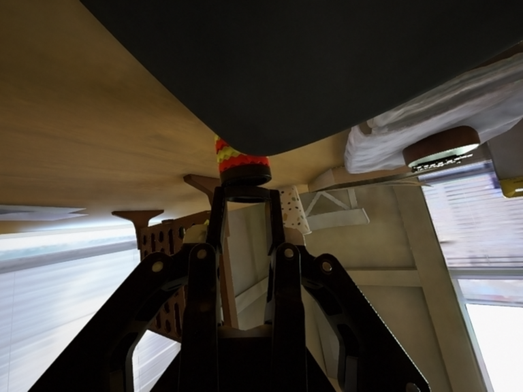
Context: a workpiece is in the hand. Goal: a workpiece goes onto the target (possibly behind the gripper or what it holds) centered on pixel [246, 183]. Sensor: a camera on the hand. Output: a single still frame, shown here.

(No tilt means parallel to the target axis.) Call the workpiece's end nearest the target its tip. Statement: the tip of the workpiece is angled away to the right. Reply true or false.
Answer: true

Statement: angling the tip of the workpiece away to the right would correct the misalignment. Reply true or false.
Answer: false
